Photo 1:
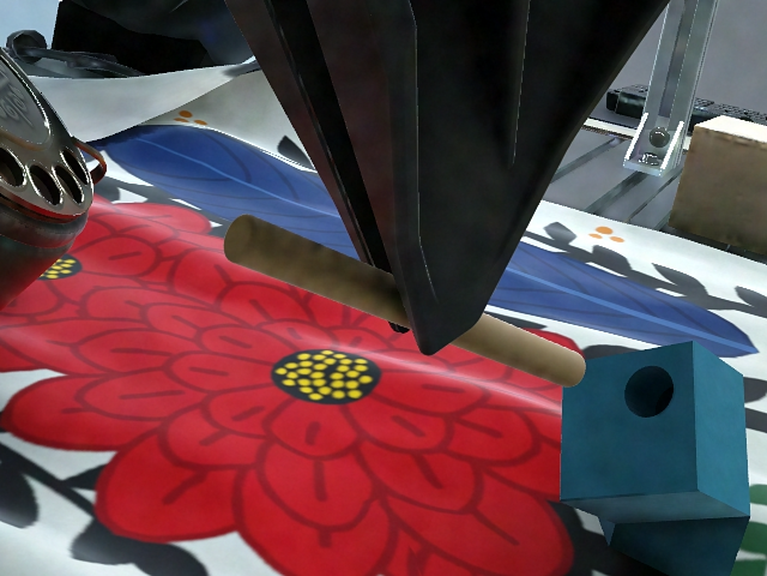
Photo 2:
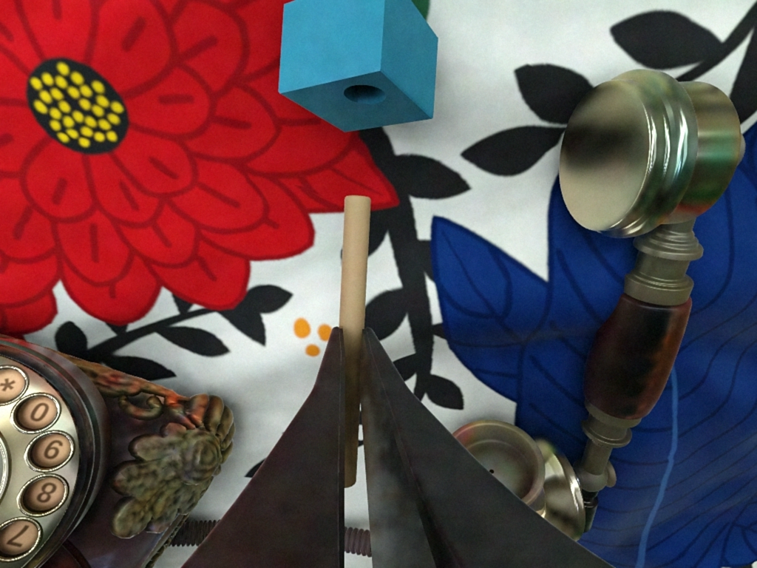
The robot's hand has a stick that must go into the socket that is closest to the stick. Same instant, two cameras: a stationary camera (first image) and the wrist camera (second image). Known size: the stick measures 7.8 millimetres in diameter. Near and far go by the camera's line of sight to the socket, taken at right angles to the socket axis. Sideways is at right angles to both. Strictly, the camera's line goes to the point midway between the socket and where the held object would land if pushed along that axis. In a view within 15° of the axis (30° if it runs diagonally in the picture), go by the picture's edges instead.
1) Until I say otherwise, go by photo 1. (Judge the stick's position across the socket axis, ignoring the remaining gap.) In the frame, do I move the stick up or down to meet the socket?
up
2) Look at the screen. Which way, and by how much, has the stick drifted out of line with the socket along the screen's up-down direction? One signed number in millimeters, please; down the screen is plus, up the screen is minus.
+4 mm
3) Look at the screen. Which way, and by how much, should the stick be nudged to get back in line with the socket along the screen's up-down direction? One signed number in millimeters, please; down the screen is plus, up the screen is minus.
-4 mm
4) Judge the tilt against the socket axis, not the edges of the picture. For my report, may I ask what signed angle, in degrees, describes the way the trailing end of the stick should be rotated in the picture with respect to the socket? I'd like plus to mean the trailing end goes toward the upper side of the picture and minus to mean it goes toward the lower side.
+5°
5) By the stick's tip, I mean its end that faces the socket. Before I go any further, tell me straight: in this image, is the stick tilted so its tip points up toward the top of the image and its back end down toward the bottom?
Yes
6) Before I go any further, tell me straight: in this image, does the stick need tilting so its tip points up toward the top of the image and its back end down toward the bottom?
No
